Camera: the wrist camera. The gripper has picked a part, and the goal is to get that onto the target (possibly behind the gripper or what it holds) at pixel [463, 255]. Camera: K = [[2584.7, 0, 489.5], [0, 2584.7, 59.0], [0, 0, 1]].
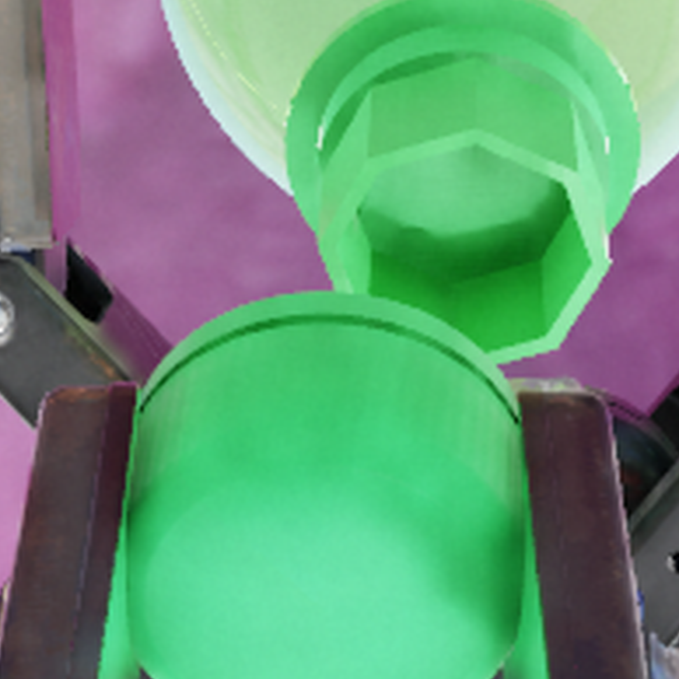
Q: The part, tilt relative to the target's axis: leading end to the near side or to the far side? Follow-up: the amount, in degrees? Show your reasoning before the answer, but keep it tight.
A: If it were straight, the part would be seen about 37° from end-on
It's seen about 38° from end-on
Its rear end leans 38 - 37 = 1° to the far side, so its leading end points to the near side
Answer: 1° to the near side
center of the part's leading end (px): (329, 456)
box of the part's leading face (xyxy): [128, 290, 529, 610]
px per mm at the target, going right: 11.9
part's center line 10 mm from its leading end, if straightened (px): (323, 542)
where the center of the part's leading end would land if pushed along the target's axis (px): (343, 248)
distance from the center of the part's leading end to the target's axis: 10.1 mm
